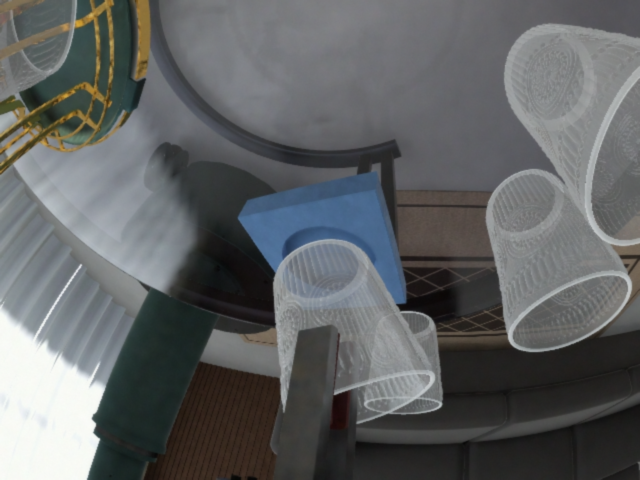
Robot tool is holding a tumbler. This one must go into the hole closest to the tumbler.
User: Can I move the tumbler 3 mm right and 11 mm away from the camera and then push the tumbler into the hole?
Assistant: Not yet. Swing the tumbler's tail end 22° left and 8° away from the camera, pivoting on its leading end. Then make that move, and slide it straight in.

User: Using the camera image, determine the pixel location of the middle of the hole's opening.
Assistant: (328, 262)

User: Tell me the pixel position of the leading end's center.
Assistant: (321, 273)

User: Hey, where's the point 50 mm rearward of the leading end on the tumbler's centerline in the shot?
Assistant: (340, 333)

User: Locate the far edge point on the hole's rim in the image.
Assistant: (322, 288)

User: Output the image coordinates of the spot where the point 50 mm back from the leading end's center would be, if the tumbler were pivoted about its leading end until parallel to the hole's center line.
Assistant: (307, 337)

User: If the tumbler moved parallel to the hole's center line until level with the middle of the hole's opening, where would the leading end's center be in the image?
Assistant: (326, 251)

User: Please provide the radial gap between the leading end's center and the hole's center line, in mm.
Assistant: 11 mm
